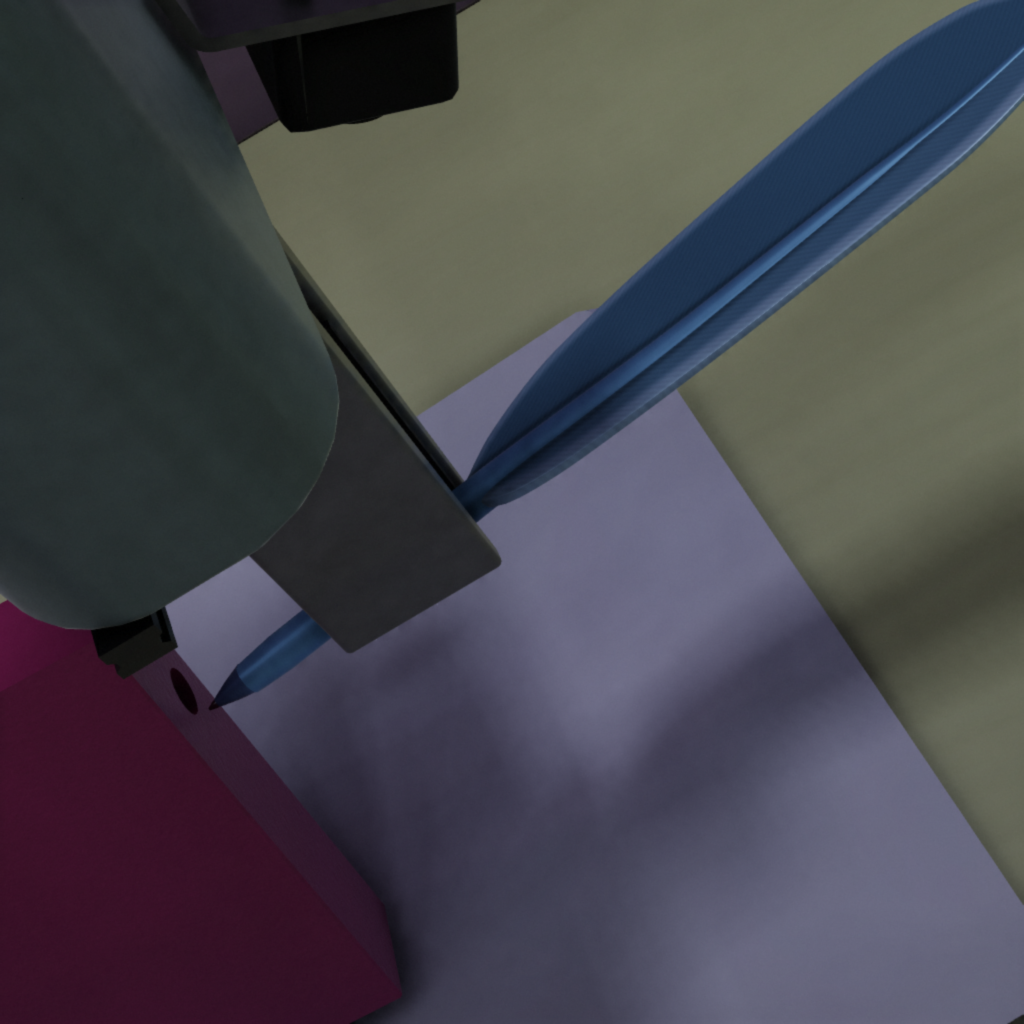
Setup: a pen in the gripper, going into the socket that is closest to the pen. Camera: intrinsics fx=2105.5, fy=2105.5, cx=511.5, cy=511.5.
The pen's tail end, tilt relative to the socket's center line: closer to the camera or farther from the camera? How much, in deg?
closer, 6.8 deg

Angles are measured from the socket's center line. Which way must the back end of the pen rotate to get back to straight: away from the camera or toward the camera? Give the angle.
Away from the camera, 6.8°

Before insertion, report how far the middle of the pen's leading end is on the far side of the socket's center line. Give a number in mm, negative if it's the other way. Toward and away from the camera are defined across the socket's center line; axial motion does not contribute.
-0.4

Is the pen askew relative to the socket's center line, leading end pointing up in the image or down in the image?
down

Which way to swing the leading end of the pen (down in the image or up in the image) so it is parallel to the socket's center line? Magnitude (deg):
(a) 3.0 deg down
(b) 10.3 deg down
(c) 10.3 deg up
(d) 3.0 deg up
c

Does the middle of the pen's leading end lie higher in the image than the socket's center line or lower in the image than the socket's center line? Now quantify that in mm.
lower, 4.8 mm

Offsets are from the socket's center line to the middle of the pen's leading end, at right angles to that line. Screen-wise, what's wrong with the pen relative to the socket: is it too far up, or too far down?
It's too far down on the screen.
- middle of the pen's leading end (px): [209, 709]
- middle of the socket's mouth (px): [184, 691]
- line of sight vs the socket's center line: 73.5 deg
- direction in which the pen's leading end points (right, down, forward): [-0.76, 0.61, 0.22]
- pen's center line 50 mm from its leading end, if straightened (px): [465, 572]
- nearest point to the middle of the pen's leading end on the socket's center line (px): [196, 684]
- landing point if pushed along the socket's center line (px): [196, 716]
